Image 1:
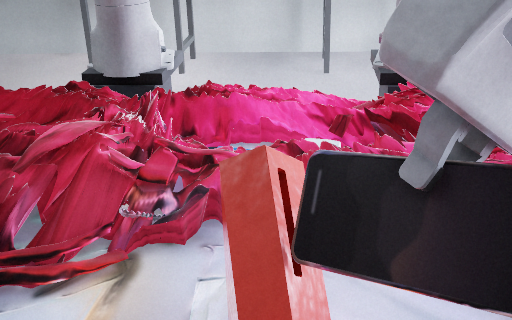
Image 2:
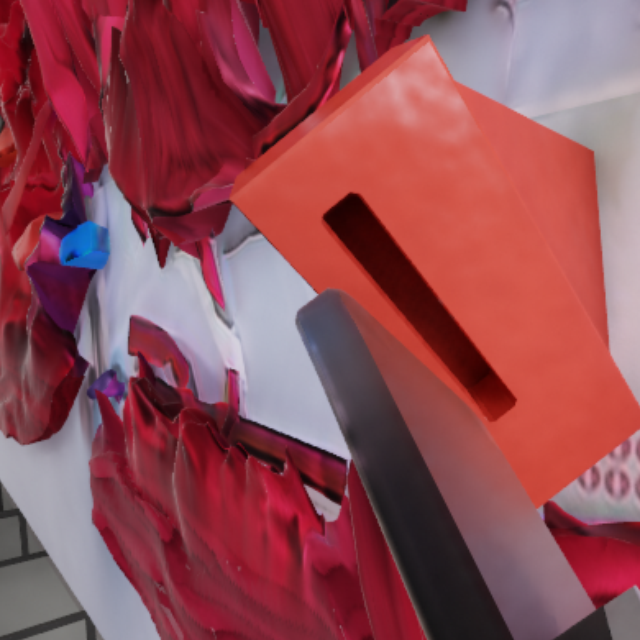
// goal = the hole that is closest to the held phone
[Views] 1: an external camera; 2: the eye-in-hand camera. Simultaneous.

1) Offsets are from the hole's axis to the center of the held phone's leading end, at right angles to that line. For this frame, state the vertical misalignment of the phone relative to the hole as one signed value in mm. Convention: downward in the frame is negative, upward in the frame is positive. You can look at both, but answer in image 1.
+8 mm

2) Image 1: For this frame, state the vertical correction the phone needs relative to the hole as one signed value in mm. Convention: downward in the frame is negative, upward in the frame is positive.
-8 mm

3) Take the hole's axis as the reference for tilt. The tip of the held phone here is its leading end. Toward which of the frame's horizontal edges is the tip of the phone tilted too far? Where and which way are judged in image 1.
Toward the top edge

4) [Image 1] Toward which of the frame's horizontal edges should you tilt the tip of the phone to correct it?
Toward the bottom edge

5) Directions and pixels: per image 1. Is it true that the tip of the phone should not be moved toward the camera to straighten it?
No

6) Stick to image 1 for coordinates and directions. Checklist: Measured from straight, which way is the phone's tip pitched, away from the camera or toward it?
The tip is pitched 11° away from the camera.

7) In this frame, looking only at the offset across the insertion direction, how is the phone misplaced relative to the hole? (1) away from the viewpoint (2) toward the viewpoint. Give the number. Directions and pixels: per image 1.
2
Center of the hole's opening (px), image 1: (289, 220)
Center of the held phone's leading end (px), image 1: (302, 205)
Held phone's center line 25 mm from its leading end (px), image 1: (333, 210)
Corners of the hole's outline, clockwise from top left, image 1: (277, 166), (285, 170), (302, 277), (294, 276)
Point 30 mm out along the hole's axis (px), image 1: (326, 209)
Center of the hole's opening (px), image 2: (433, 324)
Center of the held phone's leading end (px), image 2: (402, 368)
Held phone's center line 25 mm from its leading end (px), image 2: (445, 445)
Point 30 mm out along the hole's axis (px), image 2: (465, 368)
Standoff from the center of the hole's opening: 18 mm
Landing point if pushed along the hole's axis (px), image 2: (388, 341)
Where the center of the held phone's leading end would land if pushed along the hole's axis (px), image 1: (279, 212)
